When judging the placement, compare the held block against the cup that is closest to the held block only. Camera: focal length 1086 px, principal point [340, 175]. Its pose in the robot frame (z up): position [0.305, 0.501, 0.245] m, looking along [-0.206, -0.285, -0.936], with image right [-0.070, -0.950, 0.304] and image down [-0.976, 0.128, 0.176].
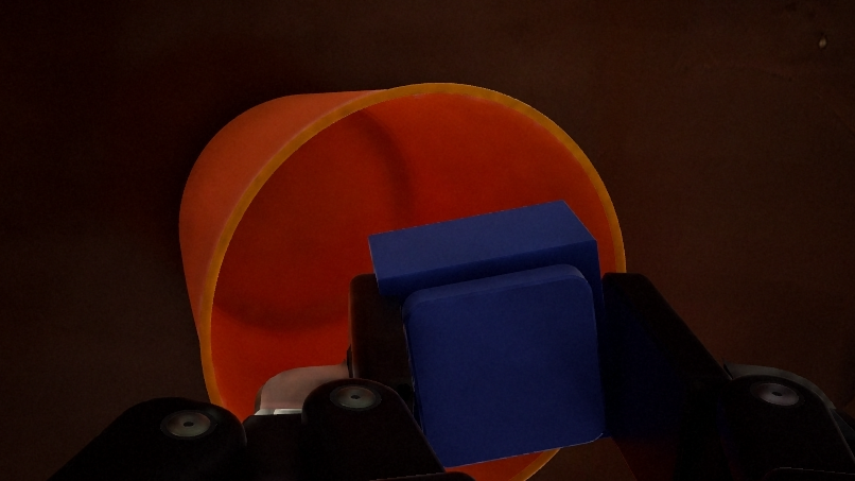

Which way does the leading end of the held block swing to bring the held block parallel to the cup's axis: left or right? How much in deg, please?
Left, 15 deg

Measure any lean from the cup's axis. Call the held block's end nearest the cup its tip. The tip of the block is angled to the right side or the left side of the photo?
It is angled to the right side.

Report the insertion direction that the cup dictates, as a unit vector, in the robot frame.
[0.00, 0.00, -1.00]

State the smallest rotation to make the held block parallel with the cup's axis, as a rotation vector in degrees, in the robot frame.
[15, 4, 0]

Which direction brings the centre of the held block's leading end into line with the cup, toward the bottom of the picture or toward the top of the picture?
Down

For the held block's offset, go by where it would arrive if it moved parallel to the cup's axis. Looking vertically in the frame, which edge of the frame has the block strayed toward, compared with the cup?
The top edge

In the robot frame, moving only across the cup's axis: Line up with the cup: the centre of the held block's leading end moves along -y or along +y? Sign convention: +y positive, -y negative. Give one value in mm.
6.1

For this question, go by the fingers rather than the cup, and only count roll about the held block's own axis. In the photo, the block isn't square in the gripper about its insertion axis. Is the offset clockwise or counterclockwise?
Counterclockwise

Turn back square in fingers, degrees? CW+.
+12°

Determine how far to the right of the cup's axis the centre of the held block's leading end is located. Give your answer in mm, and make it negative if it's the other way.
5.9

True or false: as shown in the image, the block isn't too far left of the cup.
True

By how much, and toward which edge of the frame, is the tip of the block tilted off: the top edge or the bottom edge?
6° toward the top edge
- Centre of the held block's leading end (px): [479, 307]
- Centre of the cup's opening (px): [426, 311]
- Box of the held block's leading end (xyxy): [367, 198, 585, 411]
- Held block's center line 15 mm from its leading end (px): [496, 347]
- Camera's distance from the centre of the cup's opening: 18.4 cm
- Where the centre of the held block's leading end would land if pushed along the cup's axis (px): [458, 293]
